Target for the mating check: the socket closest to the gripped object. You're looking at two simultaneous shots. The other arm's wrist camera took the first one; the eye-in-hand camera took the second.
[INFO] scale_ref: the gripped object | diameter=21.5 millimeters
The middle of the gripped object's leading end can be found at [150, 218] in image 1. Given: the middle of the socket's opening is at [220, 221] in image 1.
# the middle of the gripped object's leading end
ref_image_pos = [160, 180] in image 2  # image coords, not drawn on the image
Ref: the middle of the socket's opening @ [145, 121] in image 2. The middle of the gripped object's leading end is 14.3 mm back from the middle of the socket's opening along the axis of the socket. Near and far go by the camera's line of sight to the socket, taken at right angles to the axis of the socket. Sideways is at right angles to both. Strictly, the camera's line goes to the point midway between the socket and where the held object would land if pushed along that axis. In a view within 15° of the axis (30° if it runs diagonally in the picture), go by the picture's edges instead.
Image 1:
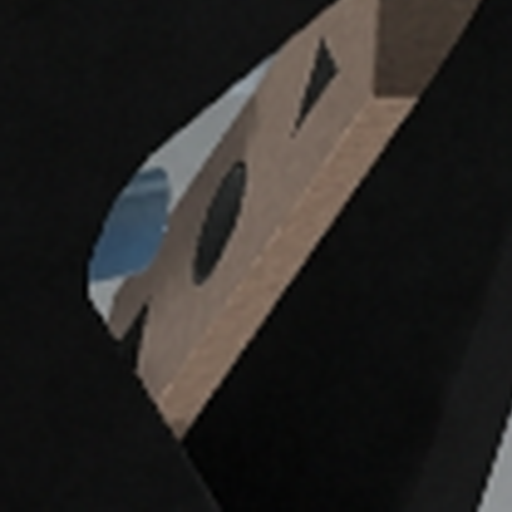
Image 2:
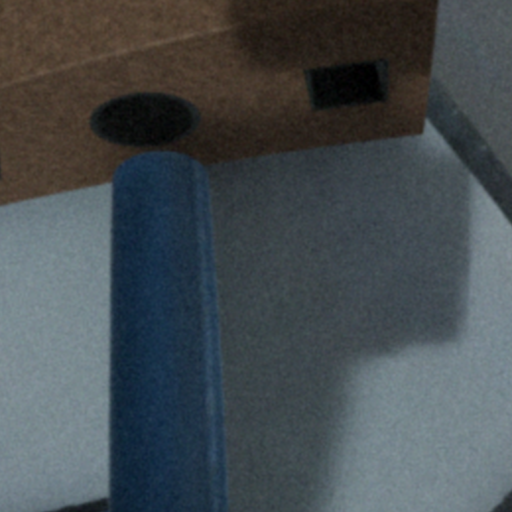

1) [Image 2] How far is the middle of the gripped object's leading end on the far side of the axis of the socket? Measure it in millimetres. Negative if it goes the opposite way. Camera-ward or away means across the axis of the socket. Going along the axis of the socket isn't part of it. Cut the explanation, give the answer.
1.8
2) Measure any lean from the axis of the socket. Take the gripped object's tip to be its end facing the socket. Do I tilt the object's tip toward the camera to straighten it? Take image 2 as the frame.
Yes.
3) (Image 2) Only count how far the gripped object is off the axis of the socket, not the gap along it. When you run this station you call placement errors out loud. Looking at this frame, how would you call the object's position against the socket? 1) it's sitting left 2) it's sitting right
2
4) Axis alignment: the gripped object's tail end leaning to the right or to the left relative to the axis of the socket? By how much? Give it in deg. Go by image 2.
Left, 1°
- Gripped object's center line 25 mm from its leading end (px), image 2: [163, 279]
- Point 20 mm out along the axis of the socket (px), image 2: [149, 201]
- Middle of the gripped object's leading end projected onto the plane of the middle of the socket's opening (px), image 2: [157, 124]
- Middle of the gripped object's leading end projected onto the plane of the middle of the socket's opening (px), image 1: [217, 217]
